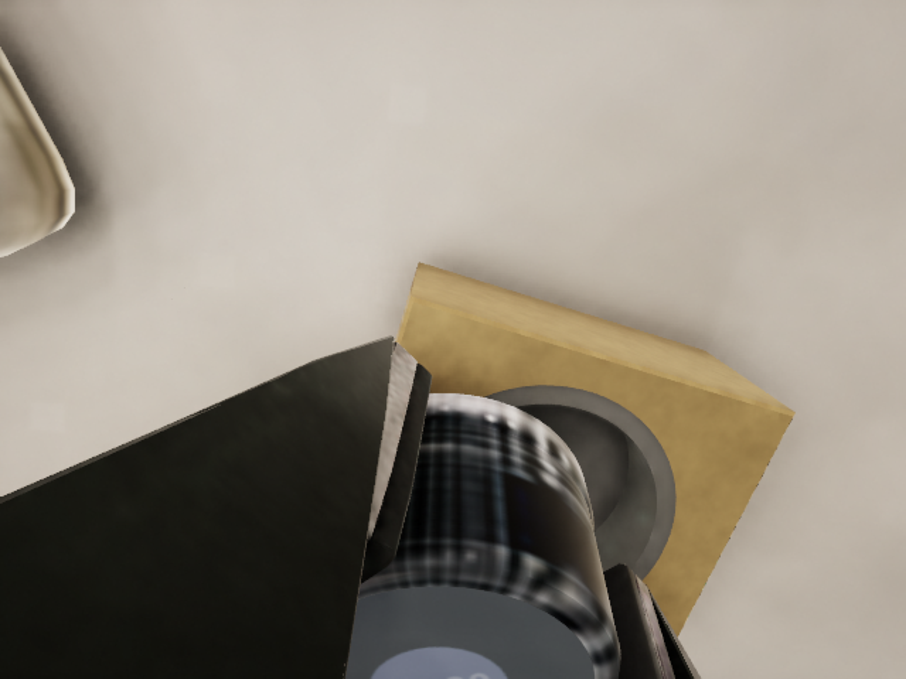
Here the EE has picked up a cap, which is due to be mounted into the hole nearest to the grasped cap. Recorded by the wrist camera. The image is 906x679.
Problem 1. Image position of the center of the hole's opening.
(536, 514)
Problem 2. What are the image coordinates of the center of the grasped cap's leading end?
(443, 507)
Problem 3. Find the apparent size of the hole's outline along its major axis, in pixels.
241 px
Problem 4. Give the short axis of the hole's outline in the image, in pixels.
207 px
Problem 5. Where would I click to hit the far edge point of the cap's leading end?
(464, 600)
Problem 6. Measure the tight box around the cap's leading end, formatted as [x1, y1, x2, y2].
[302, 390, 584, 601]
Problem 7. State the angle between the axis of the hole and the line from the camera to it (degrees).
35°
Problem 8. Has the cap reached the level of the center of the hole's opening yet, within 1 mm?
no
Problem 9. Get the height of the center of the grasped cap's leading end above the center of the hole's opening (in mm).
11.6 mm
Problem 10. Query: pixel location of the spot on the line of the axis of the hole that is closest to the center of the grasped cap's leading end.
(552, 572)
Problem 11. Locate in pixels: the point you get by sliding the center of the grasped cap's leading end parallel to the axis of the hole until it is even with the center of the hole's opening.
(443, 457)
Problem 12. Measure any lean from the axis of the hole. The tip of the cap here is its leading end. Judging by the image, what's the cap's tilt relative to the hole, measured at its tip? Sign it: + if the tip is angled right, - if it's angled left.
3°
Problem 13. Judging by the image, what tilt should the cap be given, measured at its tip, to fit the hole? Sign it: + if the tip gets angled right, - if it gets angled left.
-3°
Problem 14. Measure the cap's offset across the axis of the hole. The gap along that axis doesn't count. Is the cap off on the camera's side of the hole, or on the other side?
the camera's side
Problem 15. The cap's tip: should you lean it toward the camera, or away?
away
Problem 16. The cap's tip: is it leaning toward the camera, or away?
toward
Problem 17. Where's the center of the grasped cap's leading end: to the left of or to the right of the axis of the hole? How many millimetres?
left, 11.3 mm
